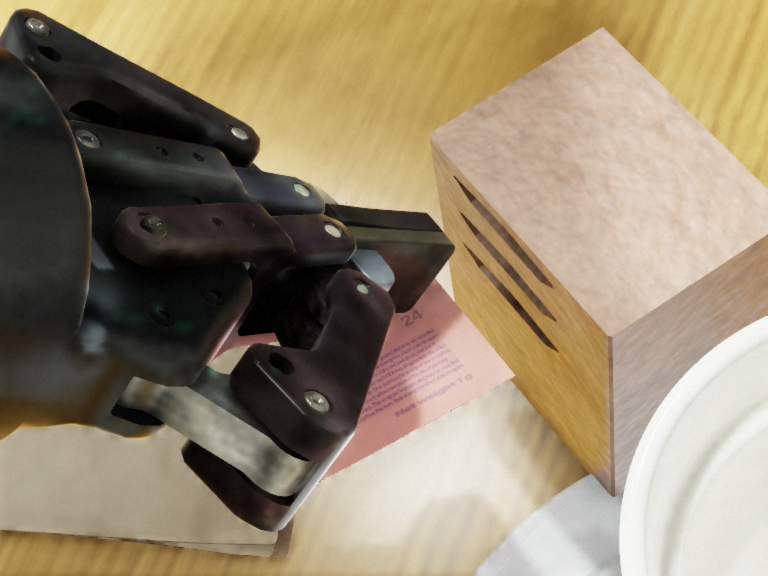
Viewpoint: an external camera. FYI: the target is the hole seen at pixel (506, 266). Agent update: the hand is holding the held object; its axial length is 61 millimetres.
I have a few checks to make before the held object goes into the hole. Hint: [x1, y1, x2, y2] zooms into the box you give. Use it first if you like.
[280, 120, 600, 440]
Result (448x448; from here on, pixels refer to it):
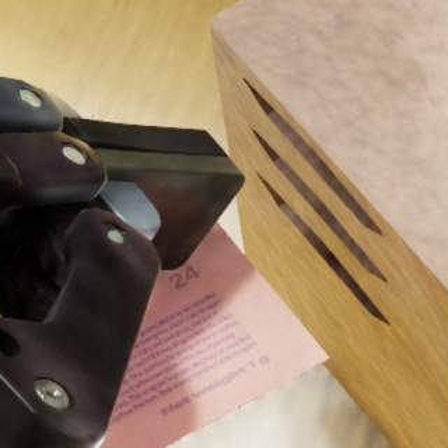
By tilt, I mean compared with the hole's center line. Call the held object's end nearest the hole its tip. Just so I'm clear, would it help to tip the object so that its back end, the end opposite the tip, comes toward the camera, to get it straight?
No
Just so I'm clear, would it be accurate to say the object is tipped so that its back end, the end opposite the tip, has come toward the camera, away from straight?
Yes
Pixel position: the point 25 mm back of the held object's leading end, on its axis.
[138, 353]
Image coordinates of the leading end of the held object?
[267, 281]
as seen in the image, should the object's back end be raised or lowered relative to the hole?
it should be lowered.
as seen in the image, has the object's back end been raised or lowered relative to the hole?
it's been raised.
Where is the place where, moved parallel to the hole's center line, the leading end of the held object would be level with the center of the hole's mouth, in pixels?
[338, 235]
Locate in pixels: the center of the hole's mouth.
[317, 205]
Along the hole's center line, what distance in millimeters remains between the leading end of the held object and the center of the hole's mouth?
14.4 mm
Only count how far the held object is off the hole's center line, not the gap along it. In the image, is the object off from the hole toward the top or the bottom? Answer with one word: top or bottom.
bottom
